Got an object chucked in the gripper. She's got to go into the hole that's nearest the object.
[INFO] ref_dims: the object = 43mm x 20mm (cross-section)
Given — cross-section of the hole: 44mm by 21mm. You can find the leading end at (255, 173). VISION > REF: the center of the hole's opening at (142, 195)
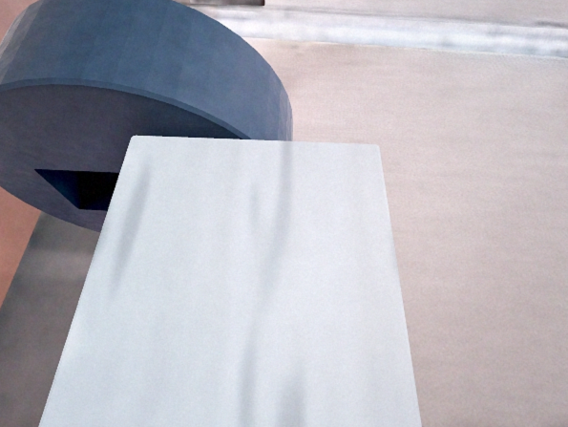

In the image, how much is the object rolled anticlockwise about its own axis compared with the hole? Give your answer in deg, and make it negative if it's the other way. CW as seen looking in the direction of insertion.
-1
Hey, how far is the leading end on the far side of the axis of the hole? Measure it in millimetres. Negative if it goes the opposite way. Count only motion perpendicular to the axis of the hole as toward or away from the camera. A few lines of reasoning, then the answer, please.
Leading end at (255, 173), hole at (142, 195)
Gap along the axis ≈ 3.5 mm
Pushed straight in, it lands at (256, 158)
Its miss has a component of 56.2 px nearer to the camera
Scale that way ≈ 2.18 px/mm
Offset = 56.2 / 2.18 = 25.8 mm
Answer: -25.8
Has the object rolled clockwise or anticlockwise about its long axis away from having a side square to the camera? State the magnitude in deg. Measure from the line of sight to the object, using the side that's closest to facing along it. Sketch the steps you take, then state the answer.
Across its leading end, its midline runs from (147, 169) to (365, 177)
Square to the camera, that would run from (145, 164) to (363, 182)
So it's rolled about 4° anticlockwise
Answer: anticlockwise, 4°
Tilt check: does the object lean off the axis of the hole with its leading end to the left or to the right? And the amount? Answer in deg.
right, 1°
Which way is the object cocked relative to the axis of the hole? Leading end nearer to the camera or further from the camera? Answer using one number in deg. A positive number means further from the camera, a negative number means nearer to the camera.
5
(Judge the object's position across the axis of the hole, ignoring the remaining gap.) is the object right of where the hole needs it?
yes
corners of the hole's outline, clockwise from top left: (32, 168), (224, 177), (233, 217), (78, 209)
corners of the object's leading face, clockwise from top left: (130, 133), (380, 143), (353, 204), (160, 196)
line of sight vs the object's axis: 53°
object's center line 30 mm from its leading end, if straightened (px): (241, 333)
